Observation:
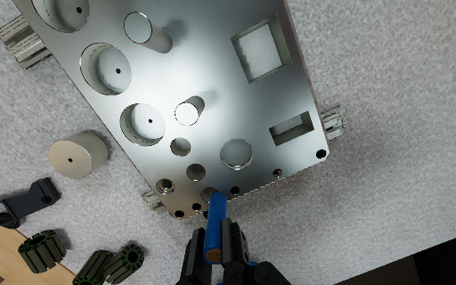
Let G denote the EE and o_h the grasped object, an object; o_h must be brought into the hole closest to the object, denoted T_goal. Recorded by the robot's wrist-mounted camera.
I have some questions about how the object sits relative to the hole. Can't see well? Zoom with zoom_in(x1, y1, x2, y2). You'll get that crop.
zoom_in(170, 170, 270, 270)
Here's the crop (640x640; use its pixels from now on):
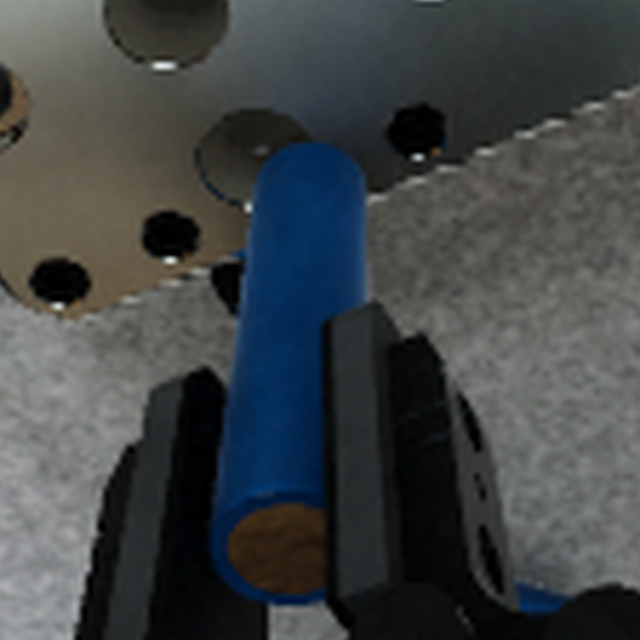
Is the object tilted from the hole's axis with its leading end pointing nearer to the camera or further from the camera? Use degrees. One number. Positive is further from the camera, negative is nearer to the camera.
0
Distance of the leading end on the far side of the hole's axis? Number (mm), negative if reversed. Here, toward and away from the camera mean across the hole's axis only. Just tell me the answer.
+3.3
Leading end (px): [310, 187]
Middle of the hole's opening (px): [255, 159]
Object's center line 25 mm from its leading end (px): [304, 298]
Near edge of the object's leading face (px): [314, 139]
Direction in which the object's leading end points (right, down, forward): [-0.01, -0.34, 0.94]
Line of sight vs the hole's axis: 36°
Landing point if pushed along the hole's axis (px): [311, 179]
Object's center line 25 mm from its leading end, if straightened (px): [306, 299]
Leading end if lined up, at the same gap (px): [255, 166]
